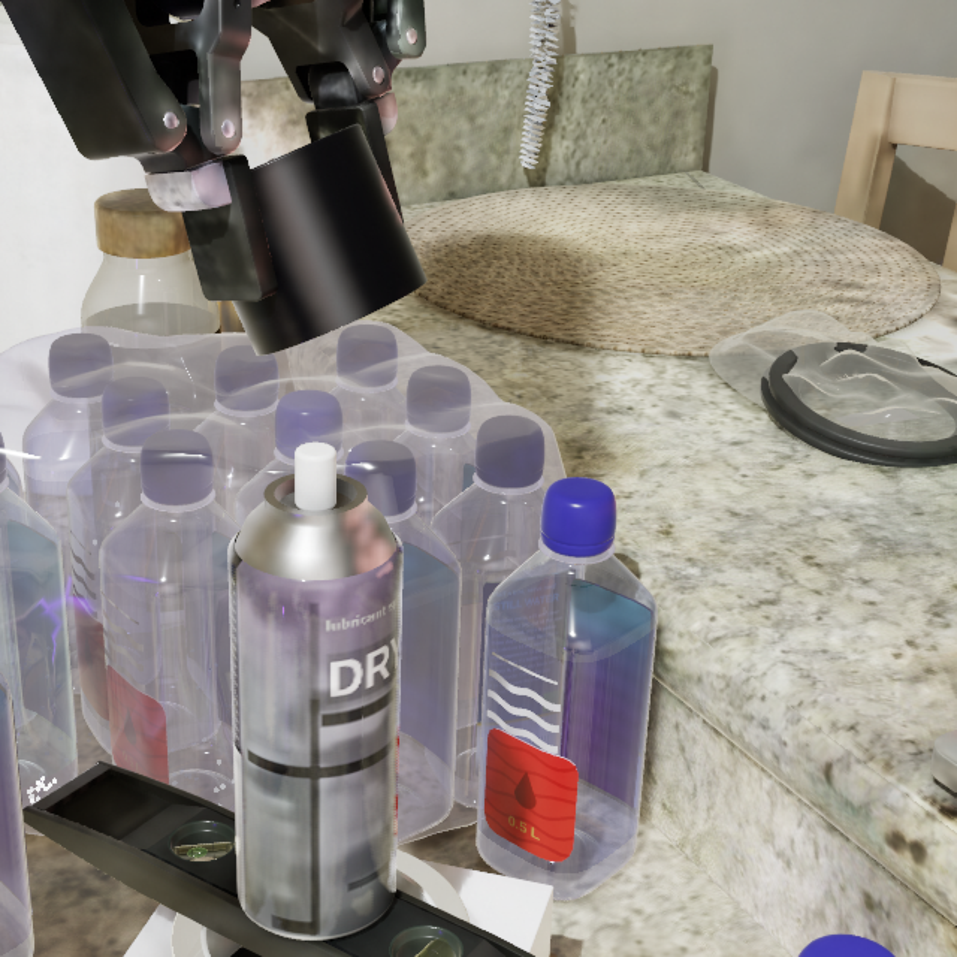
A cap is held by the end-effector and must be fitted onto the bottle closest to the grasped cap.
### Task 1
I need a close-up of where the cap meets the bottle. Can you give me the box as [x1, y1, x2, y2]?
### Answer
[170, 170, 550, 550]
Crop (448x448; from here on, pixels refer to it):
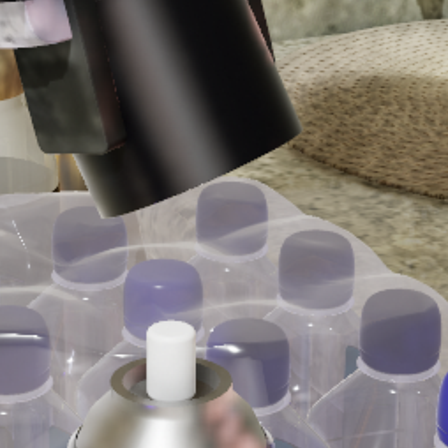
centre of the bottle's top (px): (171, 328)
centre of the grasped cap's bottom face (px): (202, 173)
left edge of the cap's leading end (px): (101, 217)
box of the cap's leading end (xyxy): [101, 128, 302, 219]
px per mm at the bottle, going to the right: 4.1
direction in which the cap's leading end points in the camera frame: [0.39, 0.90, 0.21]
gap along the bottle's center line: 41 mm
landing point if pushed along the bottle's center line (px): (202, 332)
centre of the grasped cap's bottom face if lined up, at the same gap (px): (170, 169)
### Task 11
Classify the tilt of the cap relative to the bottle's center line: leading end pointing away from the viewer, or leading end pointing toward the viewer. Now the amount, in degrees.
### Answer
toward, 14.0°
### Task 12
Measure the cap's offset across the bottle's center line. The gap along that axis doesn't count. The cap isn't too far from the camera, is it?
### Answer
No, it isn't.
